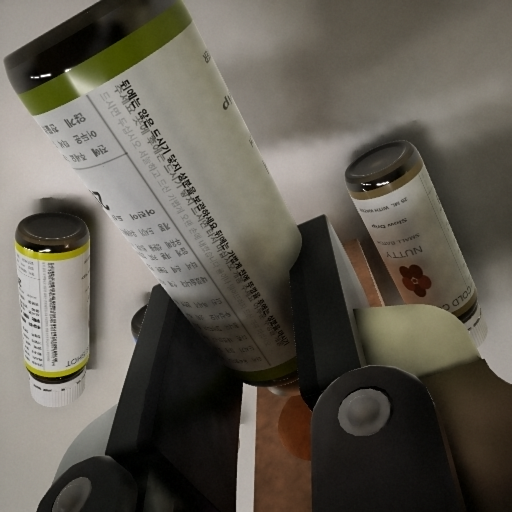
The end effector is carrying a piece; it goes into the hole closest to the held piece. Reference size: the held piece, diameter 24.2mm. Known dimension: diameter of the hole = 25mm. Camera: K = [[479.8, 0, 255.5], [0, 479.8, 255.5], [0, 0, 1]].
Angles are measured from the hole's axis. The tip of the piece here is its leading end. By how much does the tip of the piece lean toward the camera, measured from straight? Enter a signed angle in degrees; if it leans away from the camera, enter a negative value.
-7°
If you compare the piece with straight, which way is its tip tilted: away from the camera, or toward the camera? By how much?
Away from the camera, 7 degrees
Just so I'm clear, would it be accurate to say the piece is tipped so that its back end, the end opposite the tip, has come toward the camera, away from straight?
Yes
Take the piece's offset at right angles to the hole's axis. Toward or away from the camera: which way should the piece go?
Away from the camera
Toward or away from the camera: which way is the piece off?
Toward the camera
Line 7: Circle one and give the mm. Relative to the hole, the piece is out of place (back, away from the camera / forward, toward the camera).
Forward, toward the camera, 7.6 mm
